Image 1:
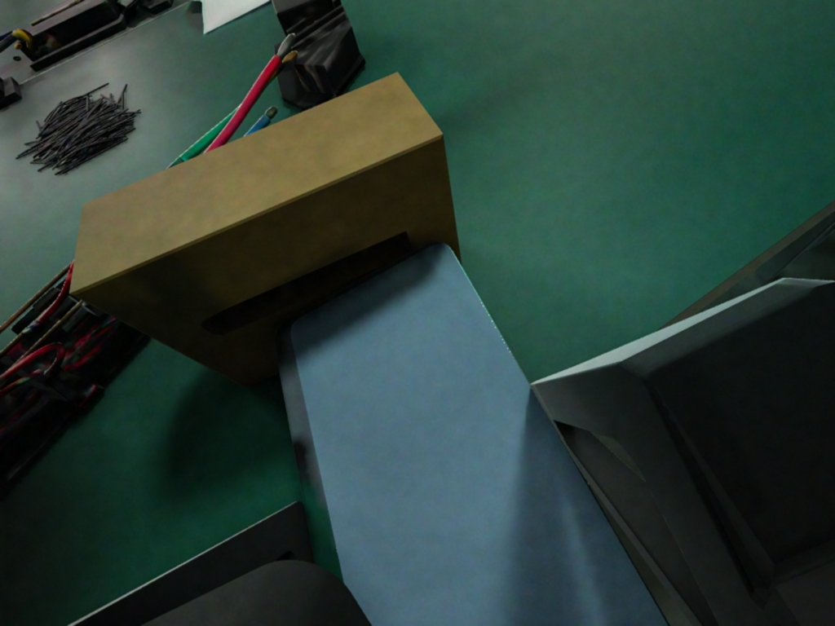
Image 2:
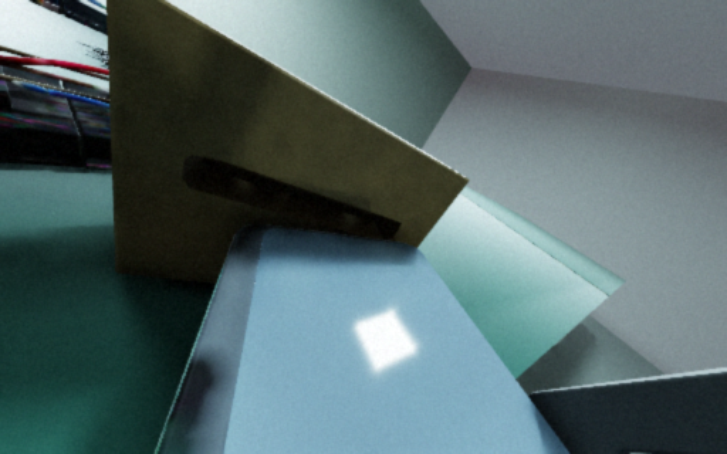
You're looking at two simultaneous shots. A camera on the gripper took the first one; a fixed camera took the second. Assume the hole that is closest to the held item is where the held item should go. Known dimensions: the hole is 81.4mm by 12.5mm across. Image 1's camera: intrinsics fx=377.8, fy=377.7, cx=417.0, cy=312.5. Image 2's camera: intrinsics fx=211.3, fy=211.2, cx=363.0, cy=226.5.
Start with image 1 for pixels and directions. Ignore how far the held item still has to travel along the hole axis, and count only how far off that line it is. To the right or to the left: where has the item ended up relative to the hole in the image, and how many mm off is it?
To the right, 17.0 mm
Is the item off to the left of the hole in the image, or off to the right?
It's off to the right.
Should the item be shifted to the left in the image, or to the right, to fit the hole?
It should be shifted to the left.
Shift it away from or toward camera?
Toward
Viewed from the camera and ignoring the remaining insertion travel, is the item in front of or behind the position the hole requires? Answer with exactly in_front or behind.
behind
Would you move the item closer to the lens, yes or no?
Yes
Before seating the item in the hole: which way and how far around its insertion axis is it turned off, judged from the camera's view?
counterclockwise 8°
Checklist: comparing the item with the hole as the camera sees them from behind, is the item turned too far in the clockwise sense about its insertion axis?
No
